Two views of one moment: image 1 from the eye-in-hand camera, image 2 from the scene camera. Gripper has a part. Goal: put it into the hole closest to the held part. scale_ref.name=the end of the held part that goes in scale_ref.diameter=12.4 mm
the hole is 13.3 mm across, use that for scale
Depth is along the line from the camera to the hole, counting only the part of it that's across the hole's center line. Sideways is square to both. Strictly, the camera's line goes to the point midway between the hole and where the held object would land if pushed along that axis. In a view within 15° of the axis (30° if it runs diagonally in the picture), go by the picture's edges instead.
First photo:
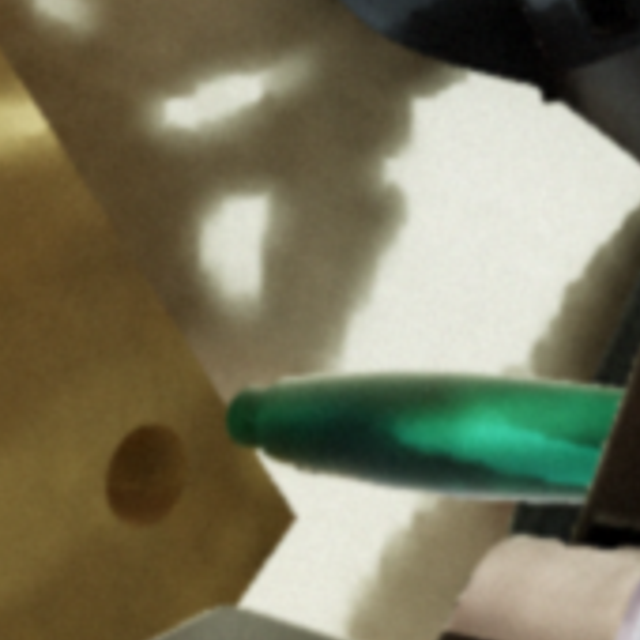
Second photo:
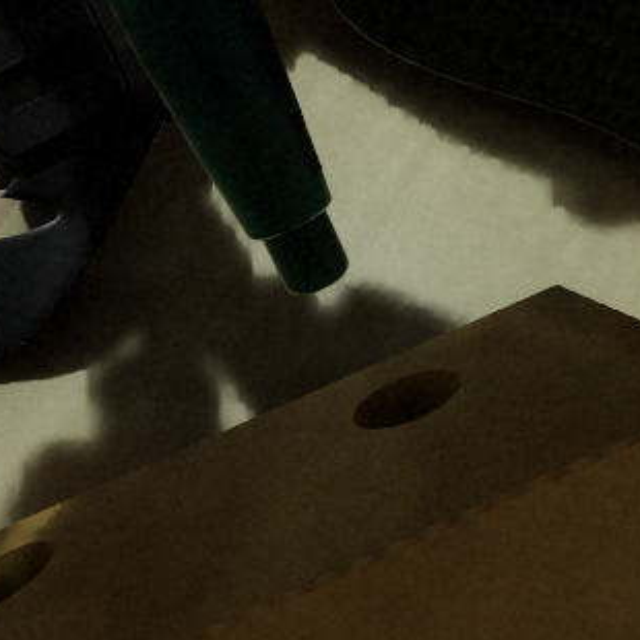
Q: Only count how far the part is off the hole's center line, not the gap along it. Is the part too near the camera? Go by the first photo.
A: No

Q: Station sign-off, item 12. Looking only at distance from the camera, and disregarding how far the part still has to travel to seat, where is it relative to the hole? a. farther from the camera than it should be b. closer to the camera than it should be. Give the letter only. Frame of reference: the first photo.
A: a

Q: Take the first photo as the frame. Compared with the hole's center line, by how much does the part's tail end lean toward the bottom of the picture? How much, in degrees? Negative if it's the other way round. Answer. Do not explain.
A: 0

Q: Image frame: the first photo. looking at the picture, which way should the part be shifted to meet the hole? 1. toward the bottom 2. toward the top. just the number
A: 1

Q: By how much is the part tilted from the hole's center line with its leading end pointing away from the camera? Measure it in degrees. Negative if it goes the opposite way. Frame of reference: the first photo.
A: 3

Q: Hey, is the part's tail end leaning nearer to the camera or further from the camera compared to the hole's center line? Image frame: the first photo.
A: Nearer
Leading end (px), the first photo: (244, 416)
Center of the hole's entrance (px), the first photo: (148, 474)
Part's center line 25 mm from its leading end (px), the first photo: (381, 427)
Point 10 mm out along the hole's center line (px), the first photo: (197, 481)
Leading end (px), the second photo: (322, 283)
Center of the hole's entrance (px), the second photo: (406, 398)
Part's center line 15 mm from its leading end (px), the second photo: (261, 157)
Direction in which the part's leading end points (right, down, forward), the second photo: [0.39, 0.80, 0.46]
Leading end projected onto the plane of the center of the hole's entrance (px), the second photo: (367, 388)
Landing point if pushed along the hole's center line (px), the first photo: (174, 410)
